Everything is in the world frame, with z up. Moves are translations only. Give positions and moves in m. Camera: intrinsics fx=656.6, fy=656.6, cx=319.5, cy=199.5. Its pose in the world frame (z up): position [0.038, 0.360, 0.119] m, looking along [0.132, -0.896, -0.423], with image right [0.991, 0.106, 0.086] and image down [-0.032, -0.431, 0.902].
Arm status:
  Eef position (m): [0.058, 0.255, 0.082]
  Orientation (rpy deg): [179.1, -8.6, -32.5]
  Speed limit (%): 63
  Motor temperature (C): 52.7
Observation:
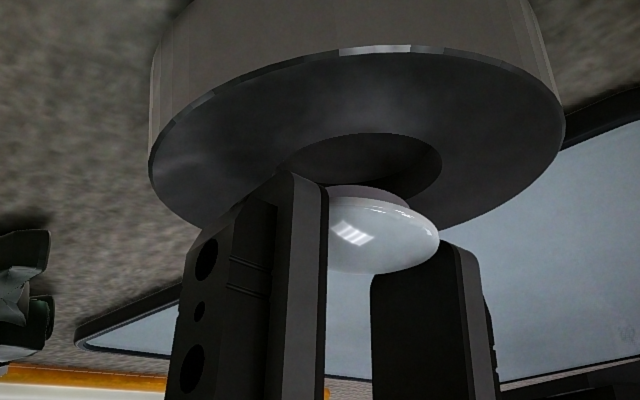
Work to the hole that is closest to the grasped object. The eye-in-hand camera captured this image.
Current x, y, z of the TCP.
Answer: [0.058, 0.255, 0.082]
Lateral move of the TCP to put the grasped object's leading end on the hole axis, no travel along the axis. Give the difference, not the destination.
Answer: [0.000, 0.004, 0.000]
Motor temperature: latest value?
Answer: 52.7 C
